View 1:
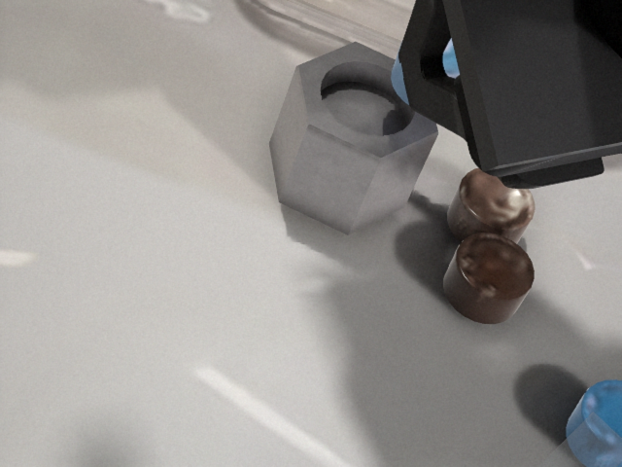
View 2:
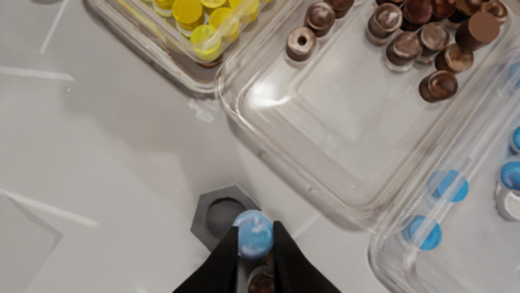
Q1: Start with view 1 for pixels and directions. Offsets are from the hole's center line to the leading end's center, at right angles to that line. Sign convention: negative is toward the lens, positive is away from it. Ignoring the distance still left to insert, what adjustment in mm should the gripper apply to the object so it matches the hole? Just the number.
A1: -6.6

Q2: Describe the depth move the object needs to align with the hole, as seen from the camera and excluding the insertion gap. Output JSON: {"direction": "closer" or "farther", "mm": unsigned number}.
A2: {"direction": "closer", "mm": 6.6}

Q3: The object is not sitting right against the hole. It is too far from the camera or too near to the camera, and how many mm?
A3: Too far from the camera, by 6.6 mm.

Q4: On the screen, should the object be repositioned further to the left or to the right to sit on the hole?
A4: It should be repositioned further to the left.
